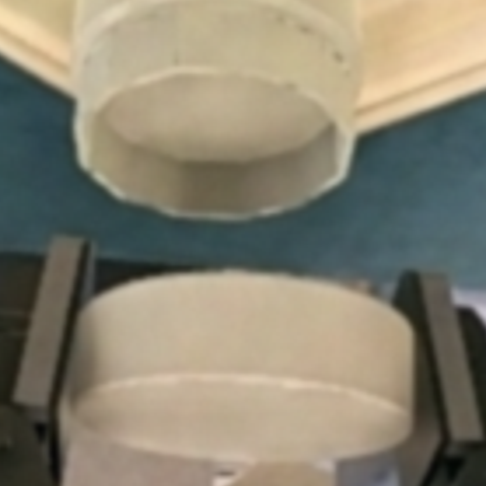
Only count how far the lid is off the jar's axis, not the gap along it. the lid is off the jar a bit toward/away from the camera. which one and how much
away, 7 mm
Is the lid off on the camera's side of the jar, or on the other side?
the other side
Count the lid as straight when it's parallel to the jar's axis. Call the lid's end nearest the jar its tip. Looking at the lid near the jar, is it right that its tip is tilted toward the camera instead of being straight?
Yes
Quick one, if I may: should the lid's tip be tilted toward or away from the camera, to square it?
Away
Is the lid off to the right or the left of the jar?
It's off to the right.
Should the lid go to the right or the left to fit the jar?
It should go to the left.
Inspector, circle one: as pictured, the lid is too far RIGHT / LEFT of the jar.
Right
